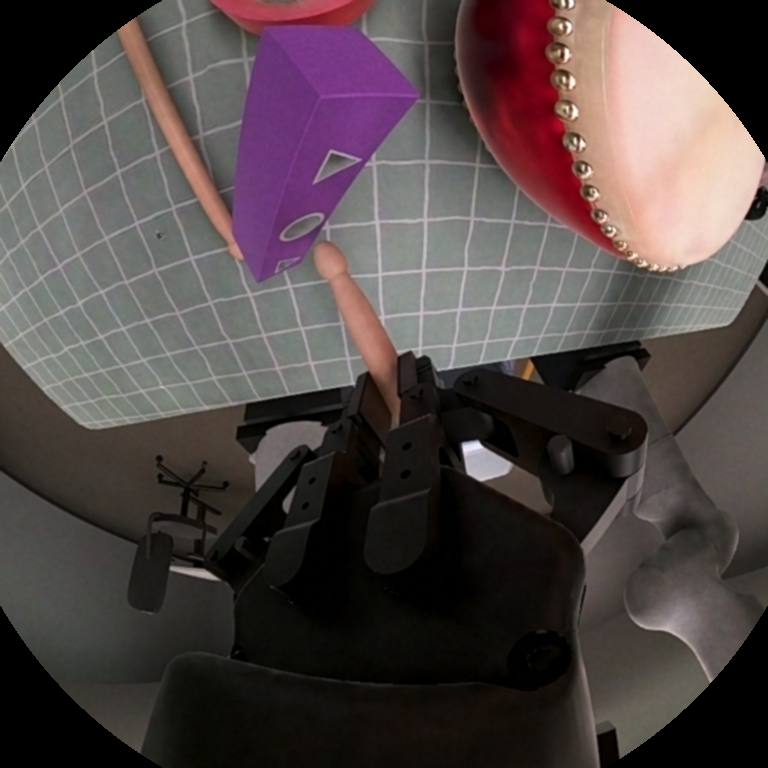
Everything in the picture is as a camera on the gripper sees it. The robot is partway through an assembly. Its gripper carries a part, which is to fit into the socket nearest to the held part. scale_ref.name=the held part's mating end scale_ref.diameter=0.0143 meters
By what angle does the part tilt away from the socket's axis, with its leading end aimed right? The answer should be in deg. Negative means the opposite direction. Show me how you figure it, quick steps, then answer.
Leading end at [320, 242]
50 mm back along its center line: [369, 335]
If it were straight, that would be at [370, 334]
The difference has a component of 2.2 px left
At about 2.17 px/mm, that's 2.2 / 2.17 = 1.0 mm
Its rear end leans asin(1.0 / 50) = 1° that way, so its leading end points right
Answer: 1
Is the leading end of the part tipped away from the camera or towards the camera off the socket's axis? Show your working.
If it were straight, the part would be seen about 74° from end-on
It's seen about 69° from end-on
Its rear end leans 74 - 69 = 5° towards the camera, so its leading end points away from the camera
Answer: away
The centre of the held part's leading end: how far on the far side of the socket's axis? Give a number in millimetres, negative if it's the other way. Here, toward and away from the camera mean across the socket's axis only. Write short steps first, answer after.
Leading end at [320, 242], socket at [302, 227]
Gap along the axis ≈ 8.6 mm
Pushed straight in, it lands at [312, 228]
Its miss has a component of 5.8 px away from the camera
Scale that way ≈ 0.69 px/mm
Offset = 5.8 / 0.69 = 8.4 mm
Answer: 8.4
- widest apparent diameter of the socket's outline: 41 px
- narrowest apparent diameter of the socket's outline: 13 px
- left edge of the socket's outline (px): [284, 237]
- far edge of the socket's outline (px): [305, 232]
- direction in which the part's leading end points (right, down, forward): [-0.46, -0.88, -0.14]
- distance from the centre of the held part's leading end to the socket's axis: 9.3 mm
